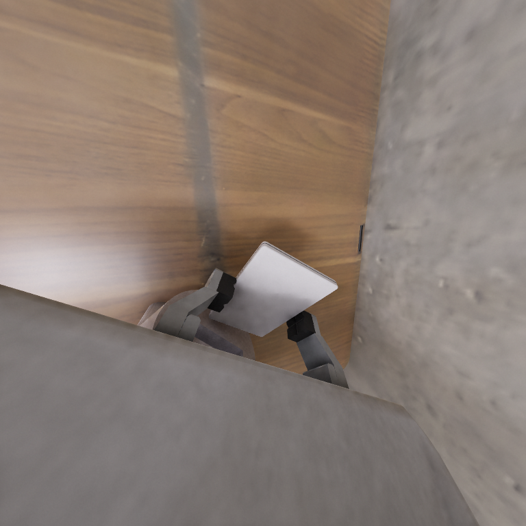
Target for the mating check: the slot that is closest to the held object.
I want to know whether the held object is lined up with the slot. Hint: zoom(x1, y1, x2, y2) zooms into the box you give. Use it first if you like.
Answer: zoom(120, 210, 330, 420)
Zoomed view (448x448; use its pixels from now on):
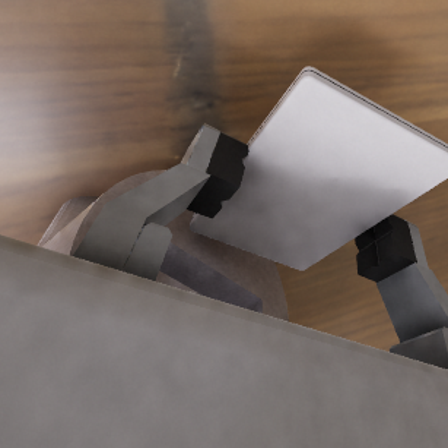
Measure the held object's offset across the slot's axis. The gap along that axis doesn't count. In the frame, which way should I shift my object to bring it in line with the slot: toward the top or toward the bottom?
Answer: bottom
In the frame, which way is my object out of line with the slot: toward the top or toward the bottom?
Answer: top
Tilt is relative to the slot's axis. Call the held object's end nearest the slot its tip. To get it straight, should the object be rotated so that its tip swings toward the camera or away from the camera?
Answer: Toward the camera
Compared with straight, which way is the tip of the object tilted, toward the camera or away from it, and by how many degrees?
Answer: Away from the camera, 20°
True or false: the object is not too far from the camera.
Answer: False
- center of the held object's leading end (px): (248, 245)
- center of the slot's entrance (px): (206, 280)
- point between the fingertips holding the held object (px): (309, 185)
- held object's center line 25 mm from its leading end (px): (281, 217)
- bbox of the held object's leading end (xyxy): [186, 216, 300, 272]
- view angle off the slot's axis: 48°
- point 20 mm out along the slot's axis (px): (246, 252)
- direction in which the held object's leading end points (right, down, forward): [-0.57, 0.63, 0.53]
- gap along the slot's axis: 9.1 mm
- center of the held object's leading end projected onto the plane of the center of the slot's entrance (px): (231, 256)
